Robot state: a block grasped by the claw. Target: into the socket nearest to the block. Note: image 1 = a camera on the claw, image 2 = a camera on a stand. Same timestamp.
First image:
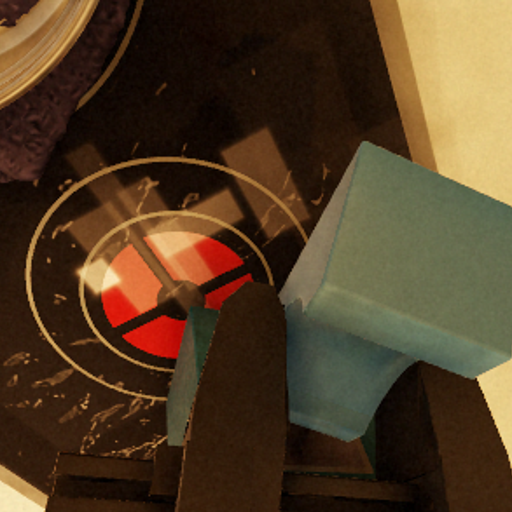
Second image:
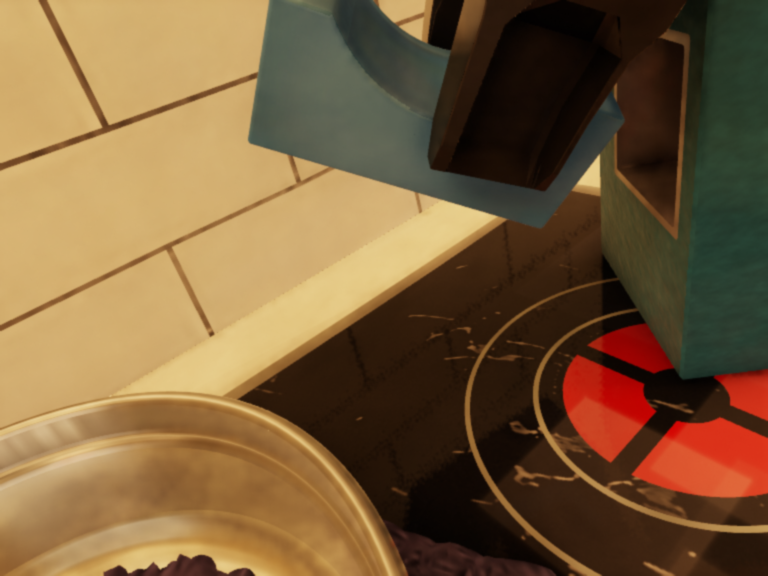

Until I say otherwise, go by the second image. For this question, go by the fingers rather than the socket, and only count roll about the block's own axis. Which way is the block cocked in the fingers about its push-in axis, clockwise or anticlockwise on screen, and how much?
clockwise, 12.2°
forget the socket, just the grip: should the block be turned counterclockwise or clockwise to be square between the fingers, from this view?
counterclockwise
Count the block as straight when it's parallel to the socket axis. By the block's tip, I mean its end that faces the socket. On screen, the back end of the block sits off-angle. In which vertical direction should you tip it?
Down
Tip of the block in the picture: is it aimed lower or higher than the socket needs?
lower
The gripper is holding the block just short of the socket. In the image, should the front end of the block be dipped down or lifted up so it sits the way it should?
up
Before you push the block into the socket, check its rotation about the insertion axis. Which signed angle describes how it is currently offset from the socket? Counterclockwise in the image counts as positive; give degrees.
-18.0°
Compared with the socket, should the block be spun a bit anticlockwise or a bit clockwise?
anticlockwise
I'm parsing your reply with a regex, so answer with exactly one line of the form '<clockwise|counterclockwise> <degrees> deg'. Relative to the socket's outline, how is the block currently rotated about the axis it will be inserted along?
clockwise 18.0 deg
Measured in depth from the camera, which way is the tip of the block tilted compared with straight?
Away from the camera
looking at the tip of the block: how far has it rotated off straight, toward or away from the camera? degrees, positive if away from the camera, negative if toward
+17.7°
